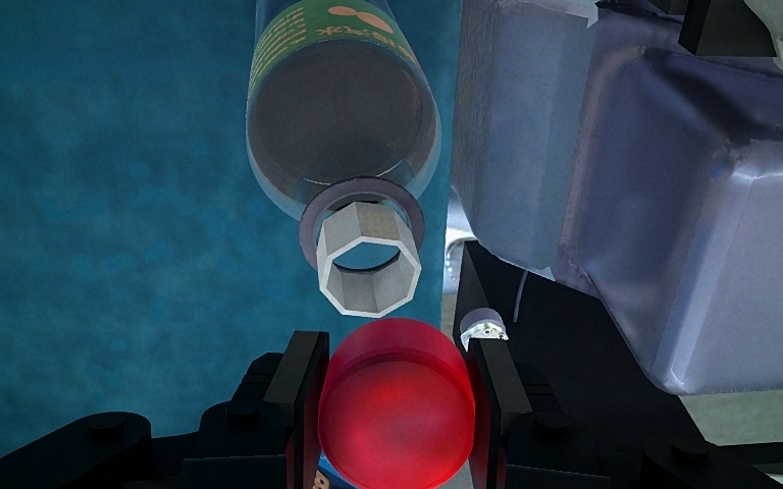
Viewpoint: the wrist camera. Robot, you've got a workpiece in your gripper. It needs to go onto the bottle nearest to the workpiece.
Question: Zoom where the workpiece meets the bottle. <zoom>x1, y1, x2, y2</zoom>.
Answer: <zoom>200, 109, 580, 489</zoom>
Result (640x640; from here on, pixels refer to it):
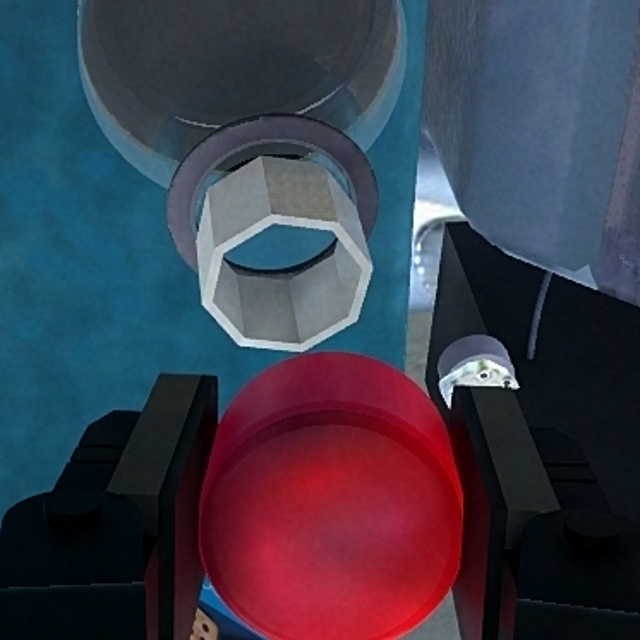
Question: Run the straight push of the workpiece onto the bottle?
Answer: No. Swing the workpiece's rear end 4.4° right and 22.0° to the far side, pivoting on its leading end. Move the workpiece 1.2 mm left and 5.5 mm to the near side. Then guide it straight on.
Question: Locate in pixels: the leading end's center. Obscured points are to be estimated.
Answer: (331, 467)
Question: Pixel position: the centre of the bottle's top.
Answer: (287, 285)
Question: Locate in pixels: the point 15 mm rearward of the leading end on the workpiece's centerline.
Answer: (331, 520)
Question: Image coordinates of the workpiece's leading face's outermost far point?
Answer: (348, 577)
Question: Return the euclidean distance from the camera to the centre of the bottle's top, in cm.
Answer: 18.1 cm
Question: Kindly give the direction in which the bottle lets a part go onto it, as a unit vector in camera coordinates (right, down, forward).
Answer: [-0.13, -0.55, 0.83]
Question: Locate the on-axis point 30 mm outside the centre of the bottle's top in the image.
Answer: (314, 430)
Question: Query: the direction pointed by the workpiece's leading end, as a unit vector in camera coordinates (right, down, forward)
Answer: [0.01, -0.22, 0.98]
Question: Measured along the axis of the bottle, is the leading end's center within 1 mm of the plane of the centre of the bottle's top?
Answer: No
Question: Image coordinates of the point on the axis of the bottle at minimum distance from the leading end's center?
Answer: (315, 436)
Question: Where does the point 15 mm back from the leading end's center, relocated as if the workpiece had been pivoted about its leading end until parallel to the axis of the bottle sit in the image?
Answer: (349, 559)
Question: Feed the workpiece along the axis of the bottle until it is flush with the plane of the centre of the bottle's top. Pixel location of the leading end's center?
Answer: (301, 314)
